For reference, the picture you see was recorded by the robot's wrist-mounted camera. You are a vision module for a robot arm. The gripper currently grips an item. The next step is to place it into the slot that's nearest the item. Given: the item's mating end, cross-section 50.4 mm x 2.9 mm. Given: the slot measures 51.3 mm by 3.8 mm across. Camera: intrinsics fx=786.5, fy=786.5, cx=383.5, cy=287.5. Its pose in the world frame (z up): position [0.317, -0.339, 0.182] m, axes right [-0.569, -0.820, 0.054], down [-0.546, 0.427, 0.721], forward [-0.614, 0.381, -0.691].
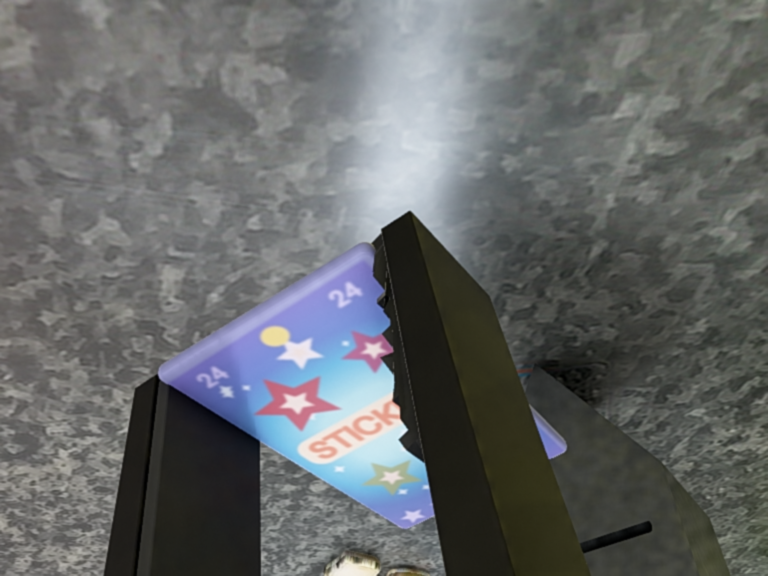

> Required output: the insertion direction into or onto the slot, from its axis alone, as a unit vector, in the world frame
[-1.00, 0.00, 0.00]
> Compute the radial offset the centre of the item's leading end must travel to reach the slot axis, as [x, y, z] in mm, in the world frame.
[0.0, 6.5, -14.4]
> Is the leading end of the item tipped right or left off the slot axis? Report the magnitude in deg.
right, 1°
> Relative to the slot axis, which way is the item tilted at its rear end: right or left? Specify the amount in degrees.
left, 1°
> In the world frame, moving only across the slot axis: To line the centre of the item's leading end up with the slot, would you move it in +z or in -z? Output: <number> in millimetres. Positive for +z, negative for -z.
-14.4
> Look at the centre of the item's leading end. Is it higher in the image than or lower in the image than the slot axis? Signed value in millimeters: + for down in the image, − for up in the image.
13.9
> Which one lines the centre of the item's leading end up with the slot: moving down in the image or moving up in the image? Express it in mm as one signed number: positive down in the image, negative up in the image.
-13.9
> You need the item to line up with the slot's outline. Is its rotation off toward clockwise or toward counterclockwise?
It's off toward counterclockwise.
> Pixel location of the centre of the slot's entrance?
(578, 549)
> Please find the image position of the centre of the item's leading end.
(483, 488)
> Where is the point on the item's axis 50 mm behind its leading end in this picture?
(365, 398)
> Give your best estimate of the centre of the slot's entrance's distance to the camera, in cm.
28.1 cm
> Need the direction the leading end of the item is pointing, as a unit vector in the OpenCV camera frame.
[0.58, 0.54, 0.61]
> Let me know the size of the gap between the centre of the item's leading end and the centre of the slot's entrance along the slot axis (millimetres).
79.4 mm
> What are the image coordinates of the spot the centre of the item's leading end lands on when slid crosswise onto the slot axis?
(454, 448)
